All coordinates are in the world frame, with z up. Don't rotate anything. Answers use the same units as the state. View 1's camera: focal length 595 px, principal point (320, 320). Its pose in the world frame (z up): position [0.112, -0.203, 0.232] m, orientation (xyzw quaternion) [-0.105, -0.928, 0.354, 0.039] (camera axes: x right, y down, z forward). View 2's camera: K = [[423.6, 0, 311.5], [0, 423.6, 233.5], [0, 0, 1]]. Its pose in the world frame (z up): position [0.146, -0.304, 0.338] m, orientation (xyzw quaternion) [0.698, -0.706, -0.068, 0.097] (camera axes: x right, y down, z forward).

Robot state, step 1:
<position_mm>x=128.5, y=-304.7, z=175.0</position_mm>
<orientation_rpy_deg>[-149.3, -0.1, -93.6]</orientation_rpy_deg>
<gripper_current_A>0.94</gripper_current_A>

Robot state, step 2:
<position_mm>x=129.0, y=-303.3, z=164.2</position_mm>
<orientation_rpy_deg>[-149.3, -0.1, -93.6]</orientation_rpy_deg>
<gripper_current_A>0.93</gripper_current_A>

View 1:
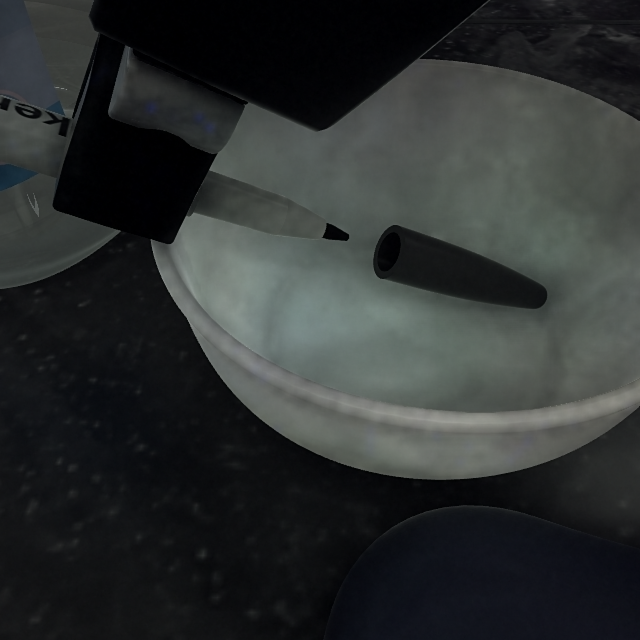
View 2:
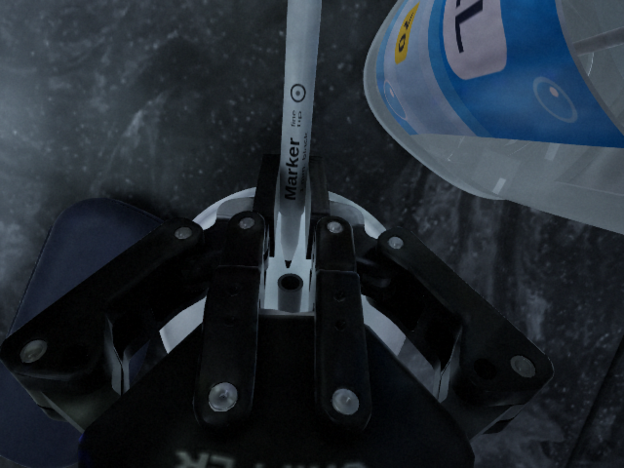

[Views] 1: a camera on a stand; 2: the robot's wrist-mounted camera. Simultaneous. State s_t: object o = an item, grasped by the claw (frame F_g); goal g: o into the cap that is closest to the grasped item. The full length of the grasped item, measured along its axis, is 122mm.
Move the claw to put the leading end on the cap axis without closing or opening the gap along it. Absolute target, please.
x=129.6, y=-305.0, z=162.8

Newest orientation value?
[-149.3, -0.1, -93.6]

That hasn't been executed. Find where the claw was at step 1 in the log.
x=128.5, y=-304.7, z=175.0

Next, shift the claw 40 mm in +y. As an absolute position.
x=129.0, y=-263.3, z=164.2
